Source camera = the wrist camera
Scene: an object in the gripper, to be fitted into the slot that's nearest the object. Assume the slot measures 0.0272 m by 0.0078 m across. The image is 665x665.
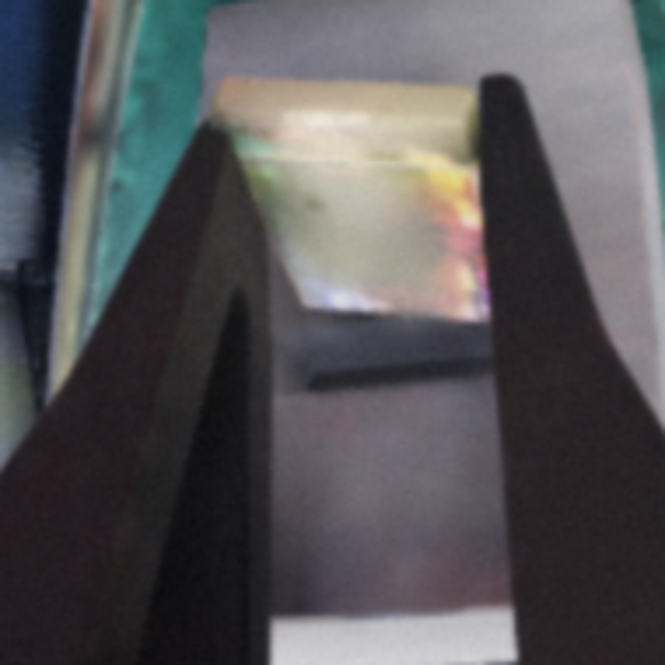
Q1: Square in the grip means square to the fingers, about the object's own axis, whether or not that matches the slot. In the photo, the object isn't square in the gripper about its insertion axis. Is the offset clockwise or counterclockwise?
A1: Clockwise
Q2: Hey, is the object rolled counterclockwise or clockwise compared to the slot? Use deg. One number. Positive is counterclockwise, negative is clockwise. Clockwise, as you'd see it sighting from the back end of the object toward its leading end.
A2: -11.5
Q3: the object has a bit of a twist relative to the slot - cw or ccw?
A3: cw
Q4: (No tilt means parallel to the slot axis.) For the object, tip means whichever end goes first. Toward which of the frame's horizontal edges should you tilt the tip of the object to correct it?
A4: Toward the top edge
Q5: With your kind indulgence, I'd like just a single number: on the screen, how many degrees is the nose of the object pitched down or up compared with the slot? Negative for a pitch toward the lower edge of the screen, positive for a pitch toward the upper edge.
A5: -8.4°
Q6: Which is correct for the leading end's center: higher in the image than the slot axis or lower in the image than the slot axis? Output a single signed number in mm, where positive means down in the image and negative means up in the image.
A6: -2.7
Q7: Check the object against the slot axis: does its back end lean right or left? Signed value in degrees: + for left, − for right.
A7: -2.7
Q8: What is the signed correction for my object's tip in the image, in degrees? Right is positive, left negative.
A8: 2.7°
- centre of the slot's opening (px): (385, 352)
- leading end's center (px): (414, 301)
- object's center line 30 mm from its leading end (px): (344, 121)
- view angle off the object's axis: 34.3°
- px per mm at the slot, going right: 8.8
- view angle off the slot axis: 26.8°
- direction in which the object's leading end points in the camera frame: [0.19, 0.55, 0.81]
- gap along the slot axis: 6.7 mm
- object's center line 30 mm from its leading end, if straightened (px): (326, 164)
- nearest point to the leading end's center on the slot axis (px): (368, 329)
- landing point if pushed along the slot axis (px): (429, 325)
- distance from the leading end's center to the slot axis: 5.7 mm
